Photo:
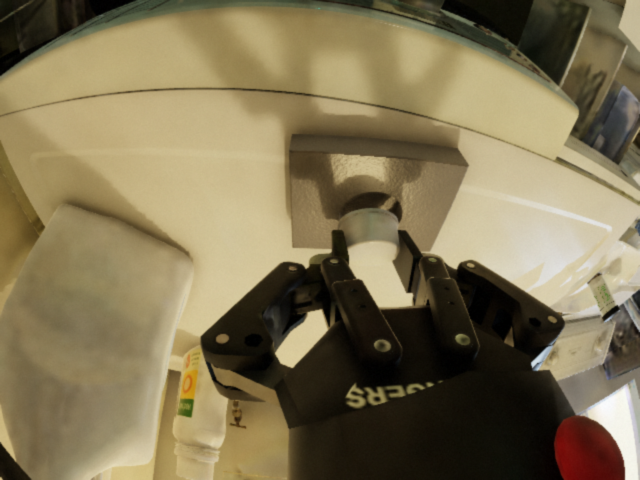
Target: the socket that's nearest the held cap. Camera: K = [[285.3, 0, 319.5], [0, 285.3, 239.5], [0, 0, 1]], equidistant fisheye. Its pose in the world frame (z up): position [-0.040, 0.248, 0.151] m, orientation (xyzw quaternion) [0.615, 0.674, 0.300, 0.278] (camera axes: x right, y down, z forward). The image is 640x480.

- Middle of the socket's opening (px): [371, 216]
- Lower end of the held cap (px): [367, 225]
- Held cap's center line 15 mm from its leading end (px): [369, 247]
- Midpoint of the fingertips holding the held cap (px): [368, 243]
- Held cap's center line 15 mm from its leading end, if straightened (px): [370, 243]
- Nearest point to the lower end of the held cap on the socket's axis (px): [372, 224]
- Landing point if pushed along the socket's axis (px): [366, 217]
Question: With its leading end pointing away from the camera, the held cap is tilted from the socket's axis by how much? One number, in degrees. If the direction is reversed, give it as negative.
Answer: -13
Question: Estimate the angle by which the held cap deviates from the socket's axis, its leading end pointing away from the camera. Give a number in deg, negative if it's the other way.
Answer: -13
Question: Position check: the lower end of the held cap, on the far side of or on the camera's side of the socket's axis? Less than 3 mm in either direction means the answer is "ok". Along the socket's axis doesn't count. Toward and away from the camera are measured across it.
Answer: ok
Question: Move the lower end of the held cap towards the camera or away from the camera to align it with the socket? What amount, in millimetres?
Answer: 0.3 mm towards
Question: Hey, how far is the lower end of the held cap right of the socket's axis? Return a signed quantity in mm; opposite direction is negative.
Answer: -2.8
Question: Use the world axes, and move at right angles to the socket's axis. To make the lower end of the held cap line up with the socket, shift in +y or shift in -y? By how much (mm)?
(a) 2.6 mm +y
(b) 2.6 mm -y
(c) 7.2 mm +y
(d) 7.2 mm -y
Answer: a
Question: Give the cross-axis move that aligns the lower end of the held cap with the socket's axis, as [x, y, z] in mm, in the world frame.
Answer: [-1.2, 2.6, 0.0]
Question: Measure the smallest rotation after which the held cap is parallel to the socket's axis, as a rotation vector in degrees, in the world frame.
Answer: [1, -13, 0]
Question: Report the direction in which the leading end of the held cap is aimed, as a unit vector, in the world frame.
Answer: [-0.22, -0.02, -0.97]
